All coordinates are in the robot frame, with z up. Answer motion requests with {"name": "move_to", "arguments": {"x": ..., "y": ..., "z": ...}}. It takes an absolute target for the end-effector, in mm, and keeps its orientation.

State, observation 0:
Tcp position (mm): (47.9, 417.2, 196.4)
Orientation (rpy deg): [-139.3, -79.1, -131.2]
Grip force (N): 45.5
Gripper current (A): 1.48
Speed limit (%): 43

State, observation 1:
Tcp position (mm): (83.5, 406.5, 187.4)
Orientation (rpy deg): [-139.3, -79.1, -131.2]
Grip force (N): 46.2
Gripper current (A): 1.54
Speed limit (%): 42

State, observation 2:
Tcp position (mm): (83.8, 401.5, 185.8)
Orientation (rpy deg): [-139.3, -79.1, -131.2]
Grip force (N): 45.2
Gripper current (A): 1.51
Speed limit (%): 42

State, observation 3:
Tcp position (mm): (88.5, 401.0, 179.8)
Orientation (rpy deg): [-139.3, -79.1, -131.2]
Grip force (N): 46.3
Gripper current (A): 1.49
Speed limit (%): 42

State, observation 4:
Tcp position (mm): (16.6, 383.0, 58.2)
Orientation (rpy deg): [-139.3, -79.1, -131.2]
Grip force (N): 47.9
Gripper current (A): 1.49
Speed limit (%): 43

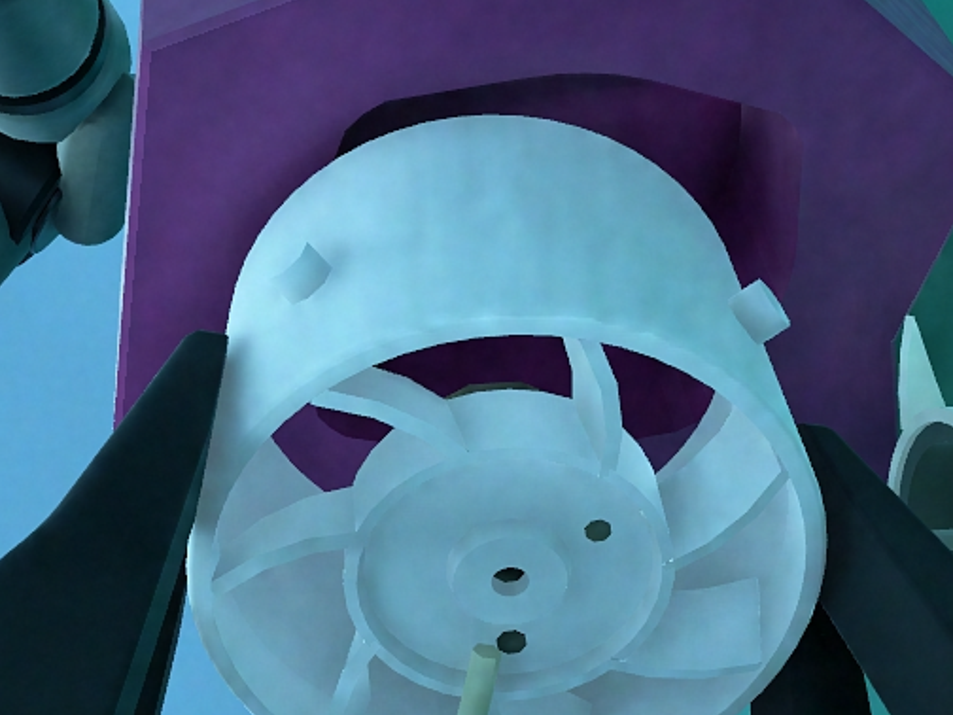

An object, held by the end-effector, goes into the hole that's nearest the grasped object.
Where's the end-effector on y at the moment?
383.0 mm
